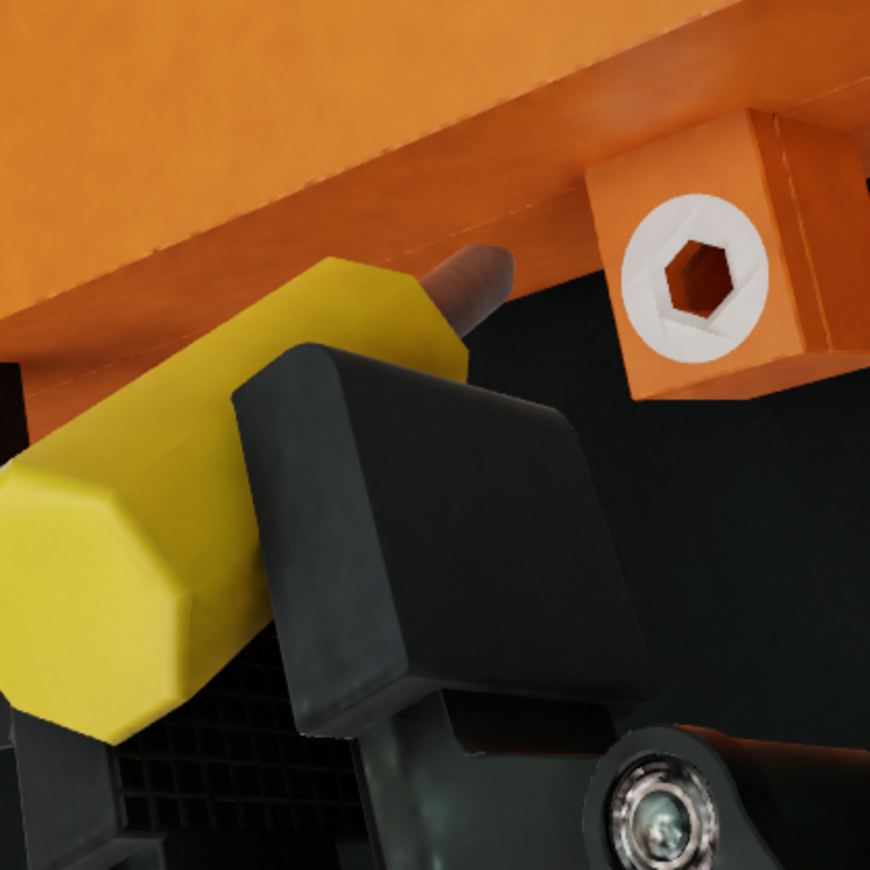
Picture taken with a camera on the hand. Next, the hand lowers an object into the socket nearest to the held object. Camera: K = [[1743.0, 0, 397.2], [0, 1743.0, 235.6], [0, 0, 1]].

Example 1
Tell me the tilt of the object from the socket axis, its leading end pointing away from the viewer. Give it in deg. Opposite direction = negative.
15.6
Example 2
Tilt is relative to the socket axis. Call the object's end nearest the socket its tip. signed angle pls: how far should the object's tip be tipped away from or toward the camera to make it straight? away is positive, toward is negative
-15.6°
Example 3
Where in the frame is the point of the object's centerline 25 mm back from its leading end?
[350, 379]
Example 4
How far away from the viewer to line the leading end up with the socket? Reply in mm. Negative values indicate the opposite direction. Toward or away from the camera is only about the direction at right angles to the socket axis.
1.9
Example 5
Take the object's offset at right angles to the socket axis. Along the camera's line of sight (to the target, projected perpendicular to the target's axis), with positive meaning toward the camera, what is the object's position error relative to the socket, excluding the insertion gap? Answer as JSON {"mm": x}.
{"mm": 1.9}
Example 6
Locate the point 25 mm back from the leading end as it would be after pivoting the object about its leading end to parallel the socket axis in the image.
[265, 237]
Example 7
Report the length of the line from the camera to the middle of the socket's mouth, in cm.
15.7 cm
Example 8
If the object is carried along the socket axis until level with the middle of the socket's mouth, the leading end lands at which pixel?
[711, 280]
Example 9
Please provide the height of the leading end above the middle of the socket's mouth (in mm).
30.6 mm
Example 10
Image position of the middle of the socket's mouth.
[692, 278]
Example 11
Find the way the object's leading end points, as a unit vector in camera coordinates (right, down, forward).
[0.43, -0.29, 0.86]
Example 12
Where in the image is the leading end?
[501, 260]
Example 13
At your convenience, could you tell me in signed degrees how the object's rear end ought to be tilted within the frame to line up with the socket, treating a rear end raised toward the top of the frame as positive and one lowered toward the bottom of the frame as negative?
+19.4°
